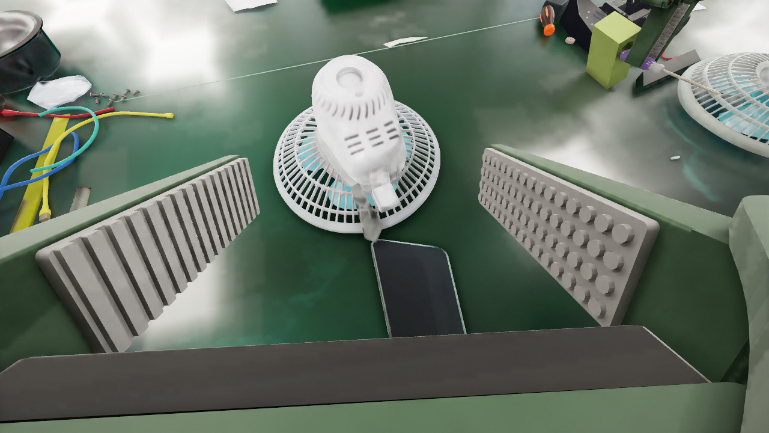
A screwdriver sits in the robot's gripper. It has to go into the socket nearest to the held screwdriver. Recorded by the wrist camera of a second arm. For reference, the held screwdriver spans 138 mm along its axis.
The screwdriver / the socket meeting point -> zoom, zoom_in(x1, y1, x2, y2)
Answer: zoom_in(580, 0, 680, 100)
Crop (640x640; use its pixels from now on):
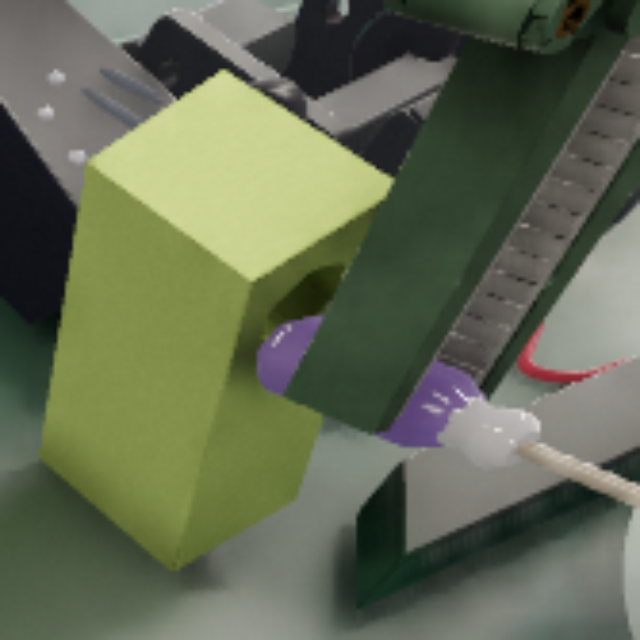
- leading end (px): (277, 344)
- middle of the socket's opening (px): (303, 302)
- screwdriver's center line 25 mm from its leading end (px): (370, 383)
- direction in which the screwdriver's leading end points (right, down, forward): [-0.30, -0.72, 0.63]
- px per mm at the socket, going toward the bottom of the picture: 6.3
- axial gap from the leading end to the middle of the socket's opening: 2.9 mm

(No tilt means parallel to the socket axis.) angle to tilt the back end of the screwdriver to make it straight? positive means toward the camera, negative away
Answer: -5°

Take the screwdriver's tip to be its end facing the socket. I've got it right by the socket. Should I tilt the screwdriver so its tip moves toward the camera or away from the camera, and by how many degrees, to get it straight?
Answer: Tip toward the camera, 5°

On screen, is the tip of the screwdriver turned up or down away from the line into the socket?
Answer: down

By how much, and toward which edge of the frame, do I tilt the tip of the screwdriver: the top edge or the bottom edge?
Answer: 9° toward the top edge
